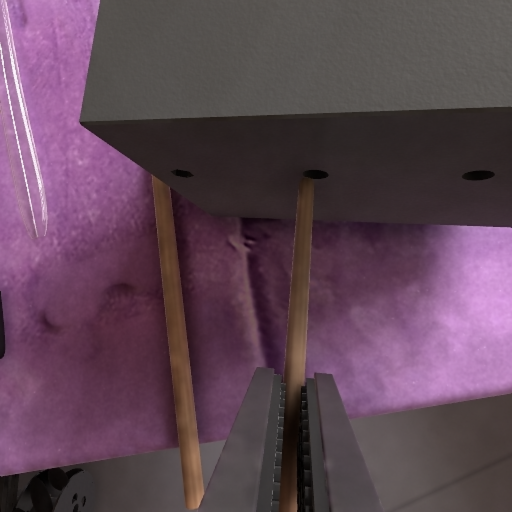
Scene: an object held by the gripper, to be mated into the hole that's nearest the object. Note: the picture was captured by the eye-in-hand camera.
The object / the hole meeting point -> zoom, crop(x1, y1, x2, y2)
crop(260, 160, 390, 290)
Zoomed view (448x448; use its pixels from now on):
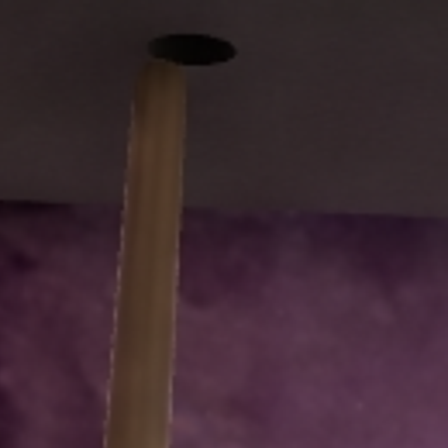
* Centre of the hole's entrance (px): [190, 50]
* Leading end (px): [161, 63]
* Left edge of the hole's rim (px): [145, 47]
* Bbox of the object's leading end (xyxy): [136, 54, 187, 71]
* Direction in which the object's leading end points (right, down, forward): [0.08, -0.99, 0.13]
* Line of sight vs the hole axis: 70°
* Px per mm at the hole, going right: 12.6
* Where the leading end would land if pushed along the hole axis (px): [163, 40]
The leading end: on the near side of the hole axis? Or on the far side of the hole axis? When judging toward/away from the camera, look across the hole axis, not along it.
Near side
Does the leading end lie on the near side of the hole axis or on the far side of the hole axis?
Near side
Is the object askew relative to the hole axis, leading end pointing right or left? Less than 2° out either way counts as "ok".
ok
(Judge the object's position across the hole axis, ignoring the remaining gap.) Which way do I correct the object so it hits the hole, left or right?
right
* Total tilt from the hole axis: 1°
